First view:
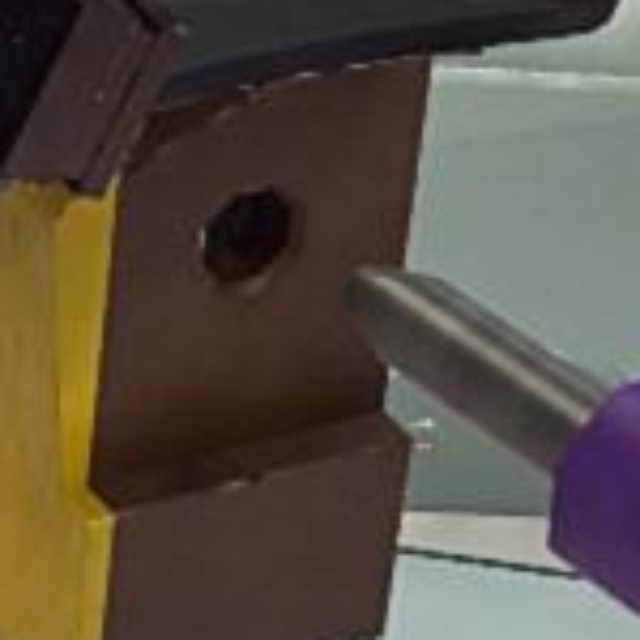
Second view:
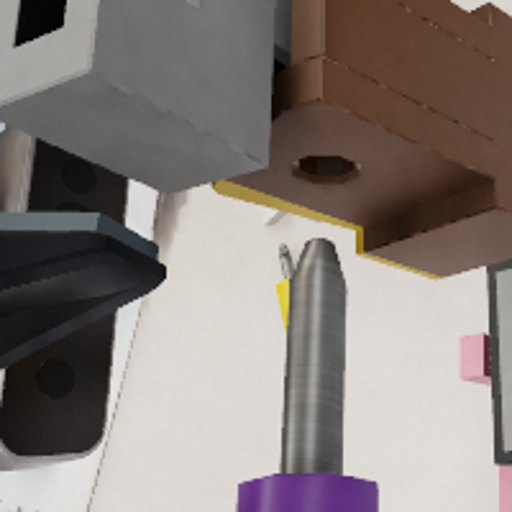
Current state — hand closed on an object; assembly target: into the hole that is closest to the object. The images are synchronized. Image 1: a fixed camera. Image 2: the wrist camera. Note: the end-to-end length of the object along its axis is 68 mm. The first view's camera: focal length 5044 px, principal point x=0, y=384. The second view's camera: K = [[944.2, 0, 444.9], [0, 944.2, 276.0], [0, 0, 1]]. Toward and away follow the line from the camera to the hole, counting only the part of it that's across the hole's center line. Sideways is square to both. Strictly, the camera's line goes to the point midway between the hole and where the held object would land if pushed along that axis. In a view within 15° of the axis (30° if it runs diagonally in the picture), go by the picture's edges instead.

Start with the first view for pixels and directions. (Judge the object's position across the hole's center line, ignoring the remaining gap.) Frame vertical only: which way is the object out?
Toward the top

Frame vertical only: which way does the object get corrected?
Toward the bottom

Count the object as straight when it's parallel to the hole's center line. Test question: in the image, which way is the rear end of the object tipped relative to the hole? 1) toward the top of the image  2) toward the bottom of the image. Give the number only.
1

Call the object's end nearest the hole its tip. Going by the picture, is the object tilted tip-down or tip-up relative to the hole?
tip-down
